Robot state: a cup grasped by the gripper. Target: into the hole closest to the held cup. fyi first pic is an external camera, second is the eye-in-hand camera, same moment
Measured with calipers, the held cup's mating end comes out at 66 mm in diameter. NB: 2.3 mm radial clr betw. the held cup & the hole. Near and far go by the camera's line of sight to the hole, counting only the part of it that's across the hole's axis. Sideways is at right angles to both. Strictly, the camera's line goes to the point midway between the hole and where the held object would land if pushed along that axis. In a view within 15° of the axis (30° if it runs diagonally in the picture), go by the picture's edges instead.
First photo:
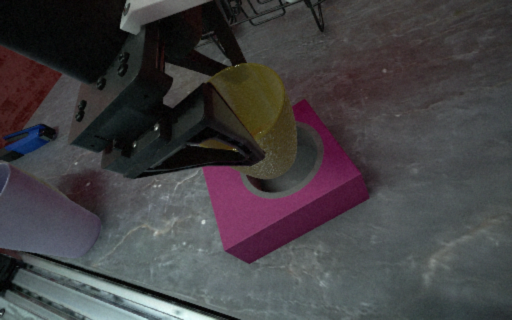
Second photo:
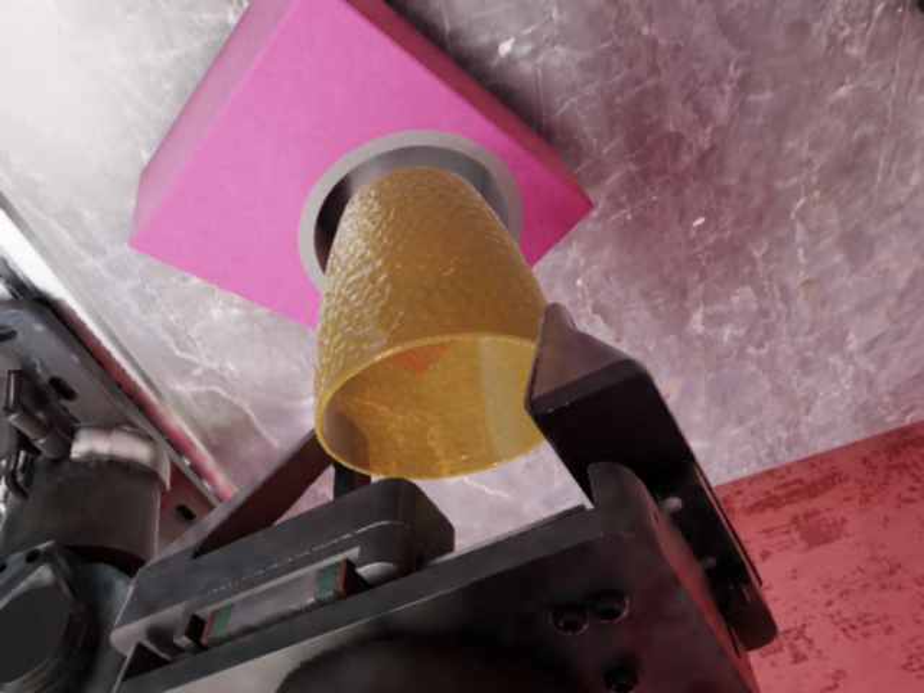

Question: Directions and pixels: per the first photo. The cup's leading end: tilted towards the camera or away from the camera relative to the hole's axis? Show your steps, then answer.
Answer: If it were straight, the cup would be seen about 41° from end-on
It's seen about 32° from end-on
Its tail end leans 41 - 32 = 9° towards the camera, so its leading end points away from the camera
Answer: Away

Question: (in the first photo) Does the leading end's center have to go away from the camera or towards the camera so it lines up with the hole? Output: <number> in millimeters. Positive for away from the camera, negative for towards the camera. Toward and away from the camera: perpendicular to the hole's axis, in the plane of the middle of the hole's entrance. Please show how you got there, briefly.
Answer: The first photo: leading end at (270,154), hole at (279,157)
The second photo: leading end at (414,223), hole at (414,236)
Let g be the gap along the axis, d the offset away from the first photo's camera, and s the offset to the right in the first photo
s ≈ -5.0 mm
In the first photo it looks 7.1 mm out along the axis: 0.63 g + 0.77 d + 0.01 s = 7.1
In the second photo it looks -4.3 mm out along the axis: 0.59 g - 0.54 d + 0.6 s = -4.3
Solving: g = 3.6 mm, d = 6.3 mm
Answer: -6.3

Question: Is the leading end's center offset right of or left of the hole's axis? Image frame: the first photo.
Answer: Left

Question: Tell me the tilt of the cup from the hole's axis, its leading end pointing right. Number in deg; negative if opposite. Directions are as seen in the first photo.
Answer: -1
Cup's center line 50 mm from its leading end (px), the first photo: (249,126)
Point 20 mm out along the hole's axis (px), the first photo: (270,145)
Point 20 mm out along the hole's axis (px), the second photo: (425,270)
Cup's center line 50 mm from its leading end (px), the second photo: (434,335)
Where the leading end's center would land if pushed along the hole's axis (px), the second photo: (412,218)
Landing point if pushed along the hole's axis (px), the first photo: (271,156)
